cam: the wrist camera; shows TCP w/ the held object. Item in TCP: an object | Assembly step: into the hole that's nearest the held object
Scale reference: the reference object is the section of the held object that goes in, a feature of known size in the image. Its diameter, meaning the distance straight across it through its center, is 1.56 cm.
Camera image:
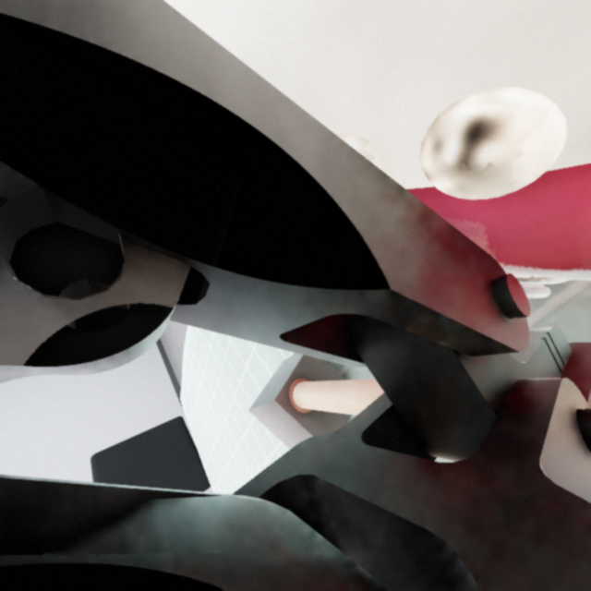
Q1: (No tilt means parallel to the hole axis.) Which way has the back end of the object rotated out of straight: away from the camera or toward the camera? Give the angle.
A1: Toward the camera, 4.4°

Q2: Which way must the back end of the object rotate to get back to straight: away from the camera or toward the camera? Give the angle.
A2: Away from the camera, 4.4°

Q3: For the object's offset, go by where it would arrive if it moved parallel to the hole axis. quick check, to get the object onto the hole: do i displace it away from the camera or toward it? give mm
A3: away from the camera, 2.7 mm

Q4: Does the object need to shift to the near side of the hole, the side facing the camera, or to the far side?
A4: far

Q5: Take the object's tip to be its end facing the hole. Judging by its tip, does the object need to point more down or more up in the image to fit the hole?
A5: down

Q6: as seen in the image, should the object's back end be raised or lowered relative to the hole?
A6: it should be raised.
